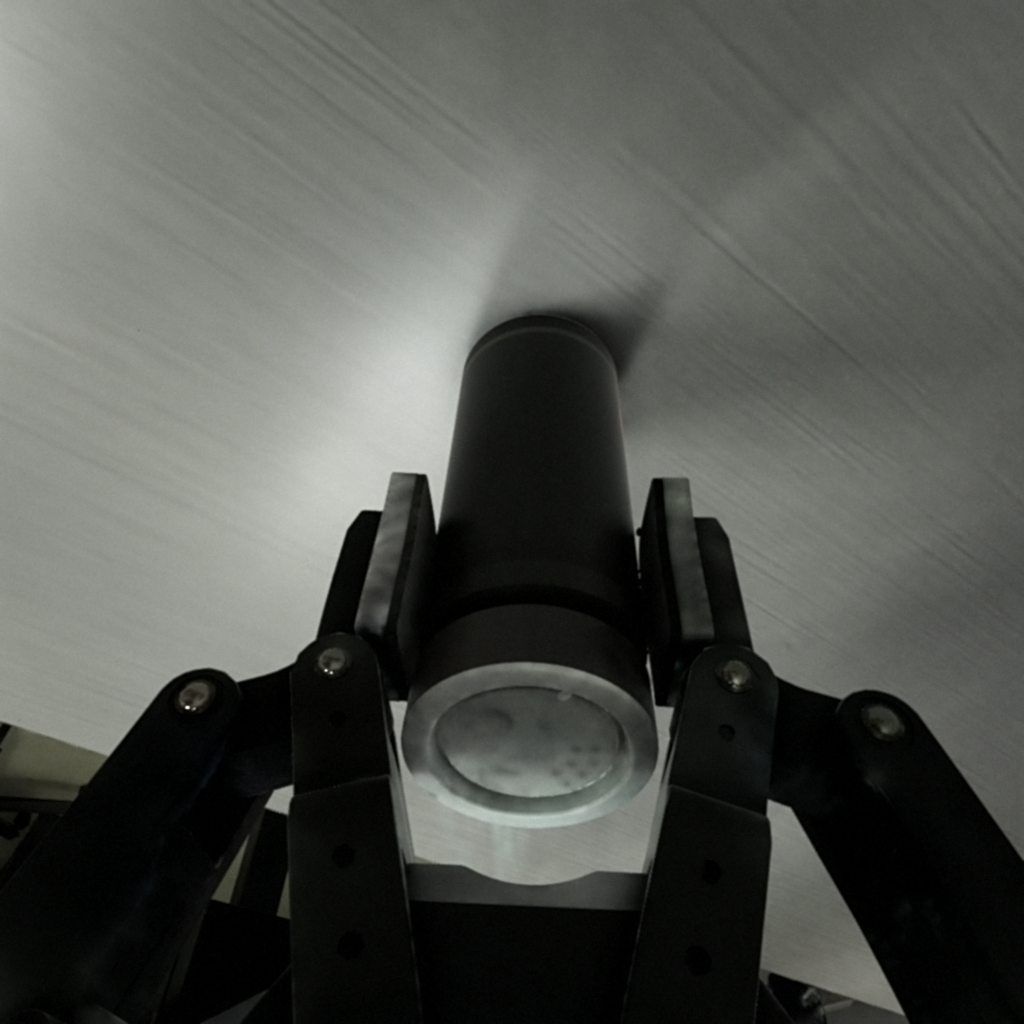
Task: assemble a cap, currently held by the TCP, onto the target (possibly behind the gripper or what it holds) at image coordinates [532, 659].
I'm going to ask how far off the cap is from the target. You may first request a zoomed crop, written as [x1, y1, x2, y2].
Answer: [280, 370, 740, 830]
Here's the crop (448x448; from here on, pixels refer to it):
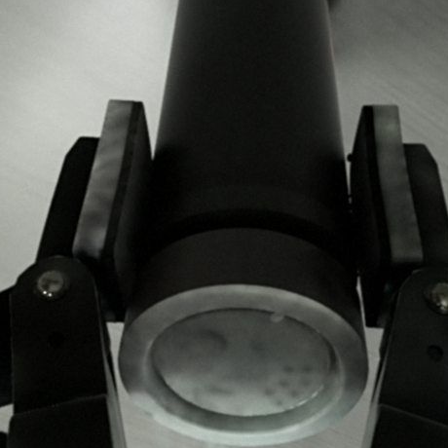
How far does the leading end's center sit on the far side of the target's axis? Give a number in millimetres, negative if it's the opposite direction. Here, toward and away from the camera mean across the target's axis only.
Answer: +0.2
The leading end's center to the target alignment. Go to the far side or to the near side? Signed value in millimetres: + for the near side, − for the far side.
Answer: +0.2
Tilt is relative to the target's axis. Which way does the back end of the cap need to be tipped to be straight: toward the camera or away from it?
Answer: The back end needs to be tipped away from the camera.
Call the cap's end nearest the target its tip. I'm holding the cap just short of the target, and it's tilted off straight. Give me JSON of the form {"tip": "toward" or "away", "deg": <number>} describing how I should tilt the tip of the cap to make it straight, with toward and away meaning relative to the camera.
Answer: {"tip": "toward", "deg": 7}
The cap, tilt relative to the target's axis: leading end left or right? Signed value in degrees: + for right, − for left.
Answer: +1
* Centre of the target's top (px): (246, 282)
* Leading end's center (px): (244, 313)
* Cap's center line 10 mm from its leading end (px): (242, 360)
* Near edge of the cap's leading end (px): (246, 227)
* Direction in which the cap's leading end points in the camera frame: [0.05, -0.58, 0.81]
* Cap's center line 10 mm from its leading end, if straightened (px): (243, 365)
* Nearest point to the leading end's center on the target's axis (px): (245, 312)
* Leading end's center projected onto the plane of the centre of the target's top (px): (245, 282)
